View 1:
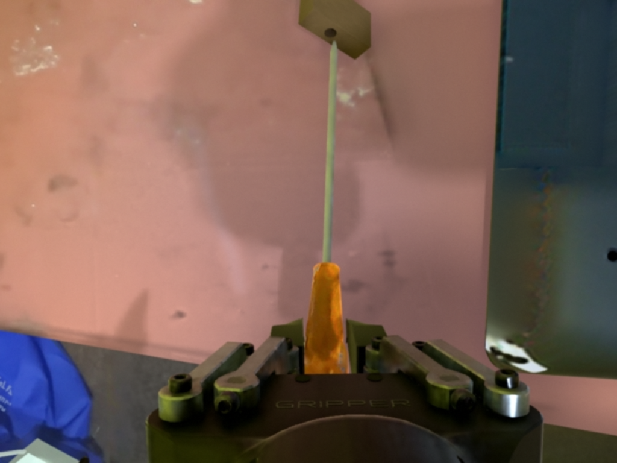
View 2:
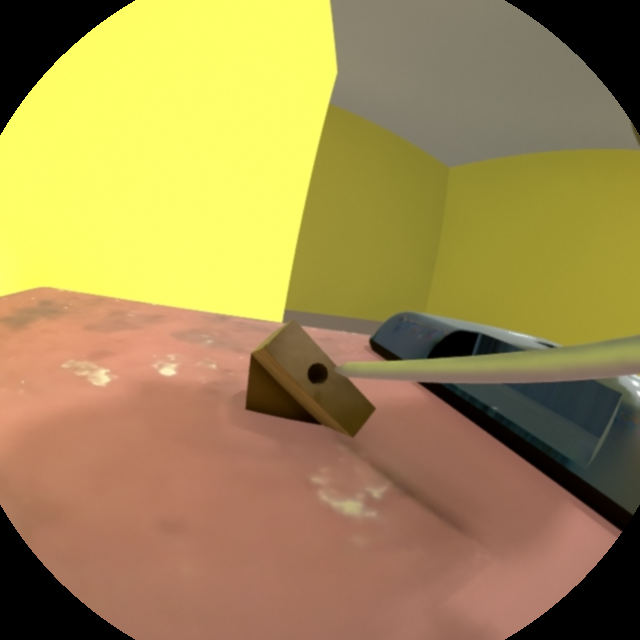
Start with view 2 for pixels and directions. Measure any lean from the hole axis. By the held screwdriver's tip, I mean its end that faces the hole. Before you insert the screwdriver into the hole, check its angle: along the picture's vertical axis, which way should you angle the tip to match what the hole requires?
Down
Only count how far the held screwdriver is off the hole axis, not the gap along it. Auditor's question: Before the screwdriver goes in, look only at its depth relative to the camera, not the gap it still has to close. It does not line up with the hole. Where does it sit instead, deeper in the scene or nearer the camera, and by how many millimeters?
Deeper in the scene, 2.7 mm
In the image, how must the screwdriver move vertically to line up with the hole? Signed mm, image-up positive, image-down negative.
-1.3 mm
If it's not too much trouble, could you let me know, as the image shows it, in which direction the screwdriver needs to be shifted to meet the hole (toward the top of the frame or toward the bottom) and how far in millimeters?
Toward the bottom of the frame, 1.3 mm
